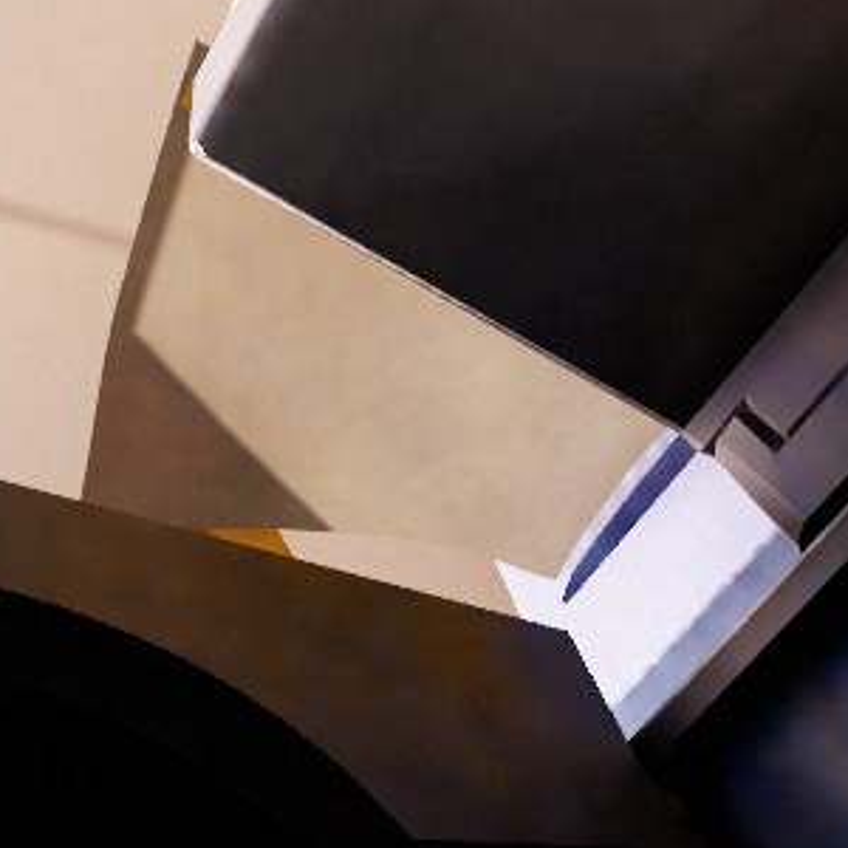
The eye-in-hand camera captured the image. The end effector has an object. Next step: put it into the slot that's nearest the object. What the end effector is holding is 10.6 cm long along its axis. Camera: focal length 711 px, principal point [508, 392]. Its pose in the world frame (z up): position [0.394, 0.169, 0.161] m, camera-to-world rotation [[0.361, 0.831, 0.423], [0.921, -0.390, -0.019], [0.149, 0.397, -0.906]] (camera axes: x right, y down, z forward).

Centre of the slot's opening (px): [645, 493]

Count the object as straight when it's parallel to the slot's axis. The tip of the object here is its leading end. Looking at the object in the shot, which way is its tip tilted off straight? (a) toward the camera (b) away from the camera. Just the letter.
b

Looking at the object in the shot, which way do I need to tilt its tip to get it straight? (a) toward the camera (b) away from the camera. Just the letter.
a
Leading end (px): [635, 475]

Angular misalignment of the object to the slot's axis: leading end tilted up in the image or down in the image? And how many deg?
2 degrees up

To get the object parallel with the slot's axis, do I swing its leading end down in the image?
Yes

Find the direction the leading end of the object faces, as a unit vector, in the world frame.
[0.79, 0.48, -0.38]
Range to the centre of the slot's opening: 15.0 cm

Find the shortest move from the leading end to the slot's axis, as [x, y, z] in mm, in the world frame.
[1.4, -0.7, 3.2]
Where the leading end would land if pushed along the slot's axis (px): [641, 478]
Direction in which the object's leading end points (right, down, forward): [0.67, 0.32, 0.67]
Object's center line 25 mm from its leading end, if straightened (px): [550, 434]

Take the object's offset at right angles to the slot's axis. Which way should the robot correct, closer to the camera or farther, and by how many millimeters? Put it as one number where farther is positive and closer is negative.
-2.6 mm

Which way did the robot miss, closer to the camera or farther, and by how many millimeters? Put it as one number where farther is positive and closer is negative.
+2.6 mm

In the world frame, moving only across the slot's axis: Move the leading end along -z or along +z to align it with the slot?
+z
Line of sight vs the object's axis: 36 degrees
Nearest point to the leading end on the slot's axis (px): [638, 490]
